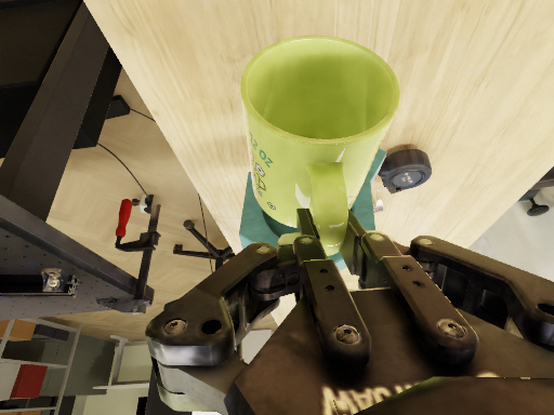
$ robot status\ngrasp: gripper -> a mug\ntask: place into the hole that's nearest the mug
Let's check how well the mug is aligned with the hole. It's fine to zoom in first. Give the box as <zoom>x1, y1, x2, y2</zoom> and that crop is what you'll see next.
<zoom>190, 0, 490, 300</zoom>
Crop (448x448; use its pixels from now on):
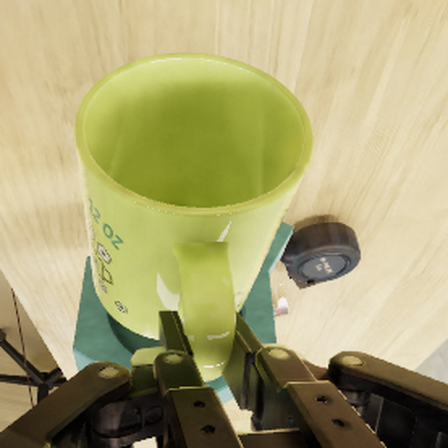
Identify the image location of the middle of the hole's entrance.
[175, 305]
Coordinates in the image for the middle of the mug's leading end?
[170, 271]
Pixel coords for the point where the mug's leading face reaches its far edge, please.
[179, 213]
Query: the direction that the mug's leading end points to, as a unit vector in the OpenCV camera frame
[-0.01, 0.49, 0.87]
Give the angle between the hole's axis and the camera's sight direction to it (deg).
33°
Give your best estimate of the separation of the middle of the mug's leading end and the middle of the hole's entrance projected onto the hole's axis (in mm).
47.8 mm
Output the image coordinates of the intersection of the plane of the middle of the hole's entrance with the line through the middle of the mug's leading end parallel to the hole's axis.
[165, 316]
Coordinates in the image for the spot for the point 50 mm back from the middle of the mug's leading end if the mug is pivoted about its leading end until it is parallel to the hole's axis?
[179, 205]
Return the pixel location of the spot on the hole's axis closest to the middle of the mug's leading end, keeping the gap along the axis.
[183, 259]
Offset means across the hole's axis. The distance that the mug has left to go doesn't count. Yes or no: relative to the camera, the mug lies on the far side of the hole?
No
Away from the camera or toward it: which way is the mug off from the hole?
toward
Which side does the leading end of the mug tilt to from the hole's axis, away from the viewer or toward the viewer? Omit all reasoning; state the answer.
Away
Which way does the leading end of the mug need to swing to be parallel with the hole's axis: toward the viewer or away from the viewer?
Toward
